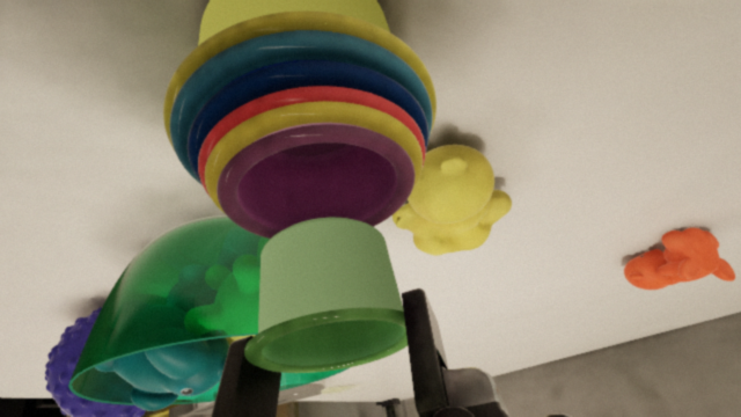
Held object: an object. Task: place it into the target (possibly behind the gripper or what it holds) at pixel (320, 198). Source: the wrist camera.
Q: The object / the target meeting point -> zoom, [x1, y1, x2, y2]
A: [130, 70, 450, 390]
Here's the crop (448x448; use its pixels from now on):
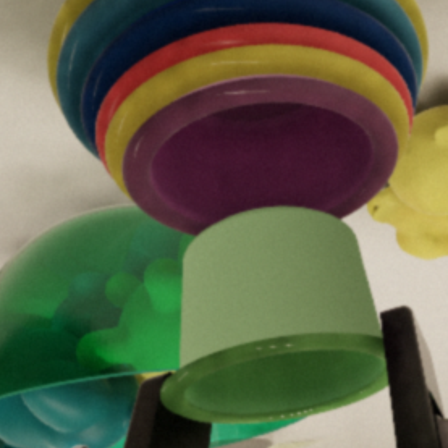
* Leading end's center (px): (271, 248)
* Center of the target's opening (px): (266, 179)
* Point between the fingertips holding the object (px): (286, 352)
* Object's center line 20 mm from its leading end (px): (279, 320)
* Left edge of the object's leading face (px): (188, 259)
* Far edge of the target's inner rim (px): (273, 233)
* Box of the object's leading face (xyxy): [186, 202, 352, 286]
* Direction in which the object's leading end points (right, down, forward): [-0.16, -0.81, 0.56]
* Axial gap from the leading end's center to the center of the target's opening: 2 mm
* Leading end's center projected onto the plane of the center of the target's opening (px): (270, 243)

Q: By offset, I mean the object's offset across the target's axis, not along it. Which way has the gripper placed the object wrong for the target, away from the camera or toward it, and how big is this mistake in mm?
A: Away from the camera, 30 mm.

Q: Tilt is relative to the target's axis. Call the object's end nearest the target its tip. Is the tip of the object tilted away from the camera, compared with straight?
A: Yes

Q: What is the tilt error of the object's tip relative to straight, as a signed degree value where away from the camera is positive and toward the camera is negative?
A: +3°

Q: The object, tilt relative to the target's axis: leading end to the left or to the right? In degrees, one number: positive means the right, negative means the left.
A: 0
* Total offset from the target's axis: 30 mm
